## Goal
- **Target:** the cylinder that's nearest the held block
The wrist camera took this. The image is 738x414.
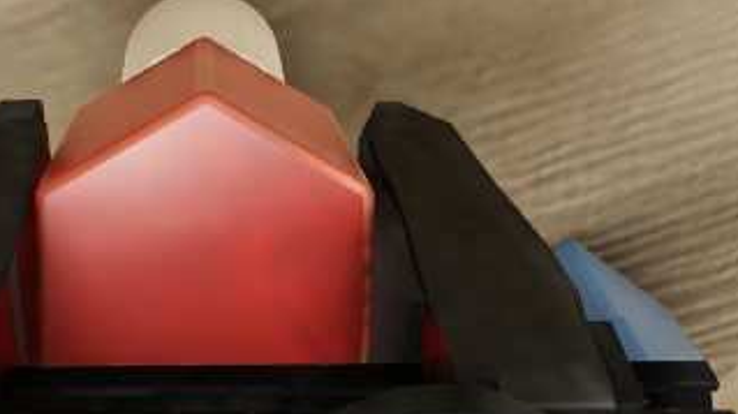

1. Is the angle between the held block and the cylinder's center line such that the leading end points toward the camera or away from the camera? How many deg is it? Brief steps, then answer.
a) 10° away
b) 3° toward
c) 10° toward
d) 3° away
If it were straight, the held block would be seen about 27° from end-on
It's seen about 17° from end-on
Its back end leans 27 - 17 = 10° toward the camera, so its leading end points away from the camera
Final answer: a
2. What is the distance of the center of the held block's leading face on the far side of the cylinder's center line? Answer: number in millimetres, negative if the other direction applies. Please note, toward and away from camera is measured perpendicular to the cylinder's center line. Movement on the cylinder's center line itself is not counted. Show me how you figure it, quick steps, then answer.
Leading end at (203, 183), cylinder at (203, 128)
Gap along the axis ≈ 16.6 mm
Pushed straight on, it lands at (202, 136)
Its miss has a component of 8.6 px away from the camera
Scale that way ≈ 5.64 px/mm
Offset = 8.6 / 5.64 = 1.5 mm
Final answer: 1.5
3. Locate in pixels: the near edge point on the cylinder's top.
(201, 43)
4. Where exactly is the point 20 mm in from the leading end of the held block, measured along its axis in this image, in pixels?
(204, 227)
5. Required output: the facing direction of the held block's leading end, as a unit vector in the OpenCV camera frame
[0.03, -0.22, 0.98]
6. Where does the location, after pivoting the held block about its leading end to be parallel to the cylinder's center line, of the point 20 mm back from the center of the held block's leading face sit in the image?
(204, 252)
